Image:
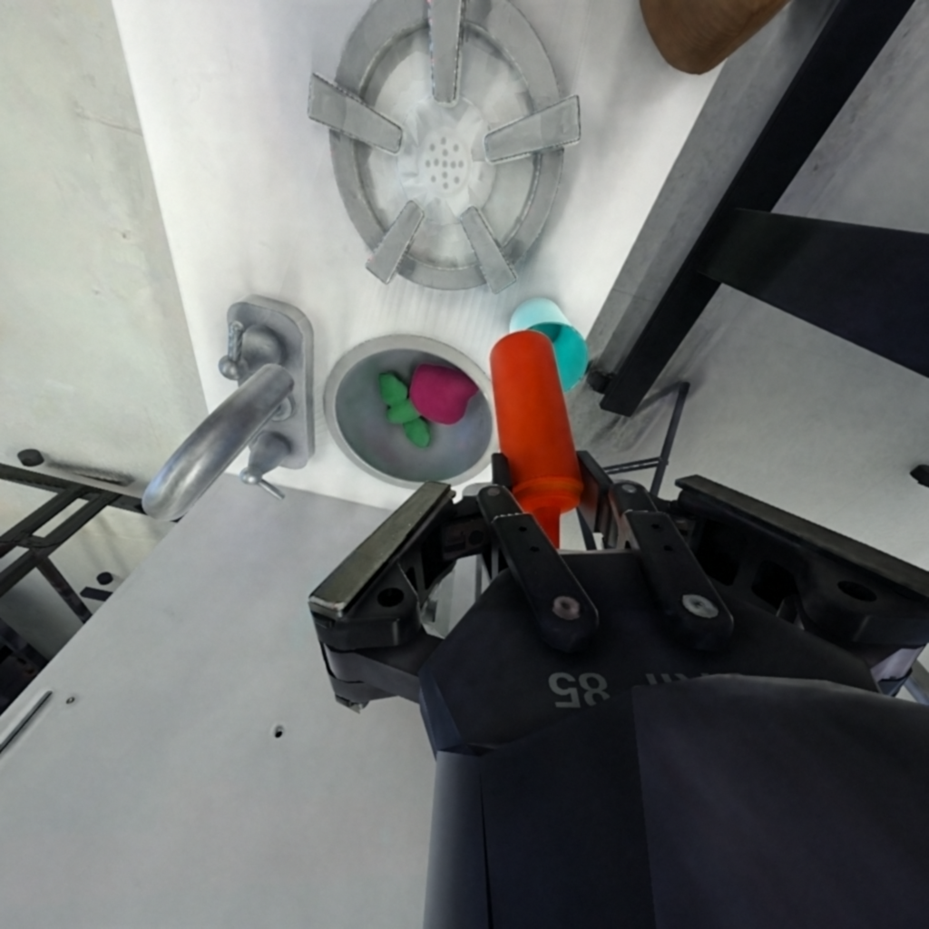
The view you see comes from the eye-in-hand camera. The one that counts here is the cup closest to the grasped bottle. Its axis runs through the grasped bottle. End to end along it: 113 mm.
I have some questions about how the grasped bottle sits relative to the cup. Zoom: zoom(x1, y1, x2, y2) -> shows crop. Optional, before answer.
zoom(300, 230, 690, 620)
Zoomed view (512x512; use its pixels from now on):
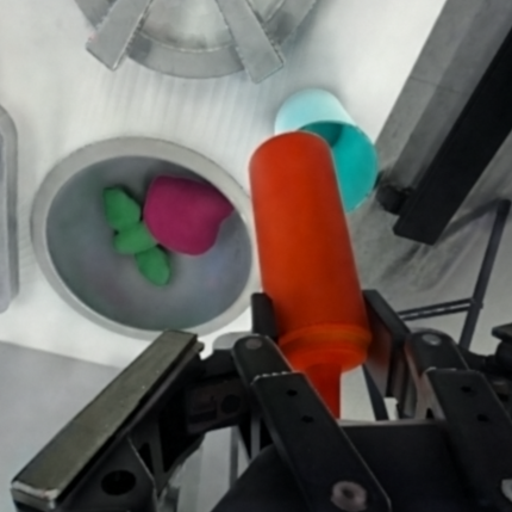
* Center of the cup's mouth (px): (322, 174)
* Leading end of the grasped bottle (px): (289, 163)
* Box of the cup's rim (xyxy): [271, 123, 375, 220]
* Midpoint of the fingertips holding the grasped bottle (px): (311, 314)
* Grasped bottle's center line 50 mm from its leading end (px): (304, 260)
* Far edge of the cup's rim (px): (330, 218)
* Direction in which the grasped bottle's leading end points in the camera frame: [-0.04, -0.88, 0.48]
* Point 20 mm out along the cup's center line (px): (327, 194)
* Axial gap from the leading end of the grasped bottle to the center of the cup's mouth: 9.6 mm
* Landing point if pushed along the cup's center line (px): (288, 154)

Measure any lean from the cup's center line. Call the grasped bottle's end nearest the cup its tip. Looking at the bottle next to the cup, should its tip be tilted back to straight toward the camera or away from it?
Its tip should be tilted back away from the camera.

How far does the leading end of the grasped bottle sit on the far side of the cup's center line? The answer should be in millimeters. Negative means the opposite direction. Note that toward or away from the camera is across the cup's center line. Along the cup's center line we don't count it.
-13.5

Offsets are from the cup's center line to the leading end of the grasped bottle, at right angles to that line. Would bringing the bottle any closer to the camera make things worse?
Yes
